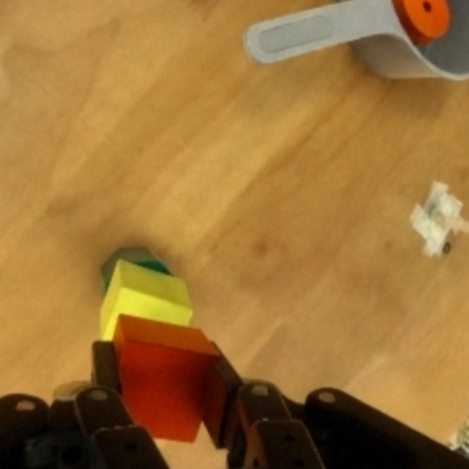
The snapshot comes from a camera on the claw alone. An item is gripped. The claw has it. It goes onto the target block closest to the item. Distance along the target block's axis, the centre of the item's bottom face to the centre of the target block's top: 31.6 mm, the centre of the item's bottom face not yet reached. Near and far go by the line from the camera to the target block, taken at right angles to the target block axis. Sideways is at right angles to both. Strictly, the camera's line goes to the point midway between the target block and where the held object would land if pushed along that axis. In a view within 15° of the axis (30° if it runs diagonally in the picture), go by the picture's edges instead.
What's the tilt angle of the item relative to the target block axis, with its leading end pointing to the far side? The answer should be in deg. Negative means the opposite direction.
1
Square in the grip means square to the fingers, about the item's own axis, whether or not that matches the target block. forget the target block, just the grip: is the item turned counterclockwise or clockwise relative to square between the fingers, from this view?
clockwise
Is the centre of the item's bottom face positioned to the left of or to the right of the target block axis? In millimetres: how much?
left, 3.9 mm
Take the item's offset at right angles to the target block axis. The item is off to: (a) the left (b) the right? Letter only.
a
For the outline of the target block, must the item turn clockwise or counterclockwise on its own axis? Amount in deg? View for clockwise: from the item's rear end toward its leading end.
clockwise, 6°
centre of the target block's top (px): (147, 327)
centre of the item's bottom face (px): (150, 360)
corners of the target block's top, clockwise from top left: (120, 286), (194, 309), (171, 366), (99, 346)
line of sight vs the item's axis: 25°
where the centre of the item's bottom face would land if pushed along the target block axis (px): (138, 330)
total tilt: 1°
